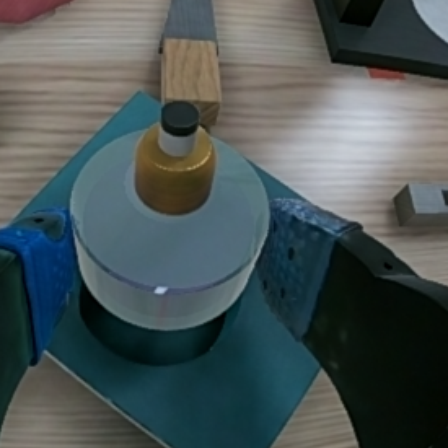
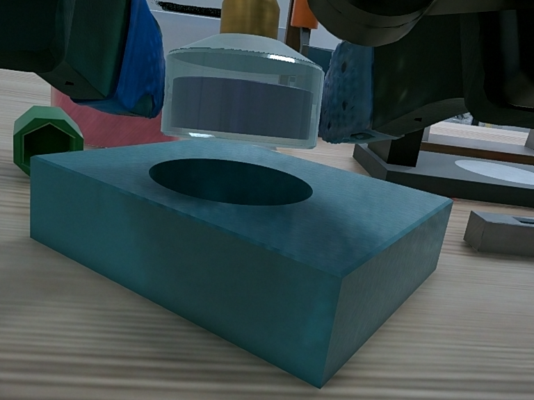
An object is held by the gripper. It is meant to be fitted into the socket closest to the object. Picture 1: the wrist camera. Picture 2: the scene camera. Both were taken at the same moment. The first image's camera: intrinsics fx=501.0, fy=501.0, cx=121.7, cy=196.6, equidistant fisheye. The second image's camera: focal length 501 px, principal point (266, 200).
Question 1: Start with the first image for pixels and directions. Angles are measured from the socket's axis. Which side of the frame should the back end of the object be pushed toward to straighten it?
Right

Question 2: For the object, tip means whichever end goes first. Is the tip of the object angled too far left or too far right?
Too far right

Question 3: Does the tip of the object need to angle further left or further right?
Further left

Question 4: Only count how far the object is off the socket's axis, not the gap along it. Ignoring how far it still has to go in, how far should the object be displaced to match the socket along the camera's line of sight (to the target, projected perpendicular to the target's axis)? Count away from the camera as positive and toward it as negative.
-5.5 mm

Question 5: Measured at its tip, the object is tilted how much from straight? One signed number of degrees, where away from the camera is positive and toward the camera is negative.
-8.6°
